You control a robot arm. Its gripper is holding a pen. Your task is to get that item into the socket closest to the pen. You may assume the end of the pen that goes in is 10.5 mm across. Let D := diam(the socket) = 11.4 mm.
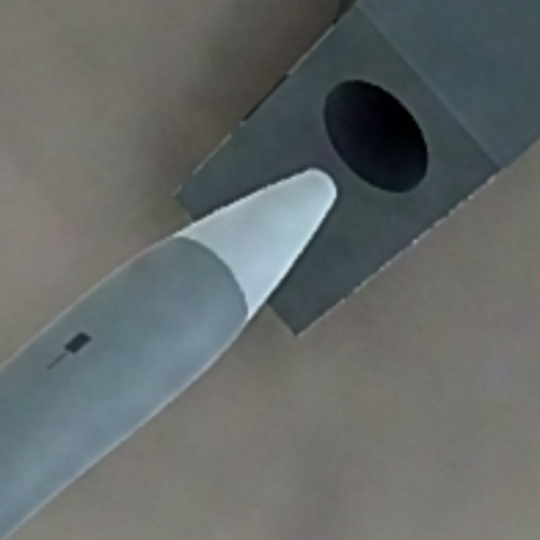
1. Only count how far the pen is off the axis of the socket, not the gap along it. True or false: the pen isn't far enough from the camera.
True
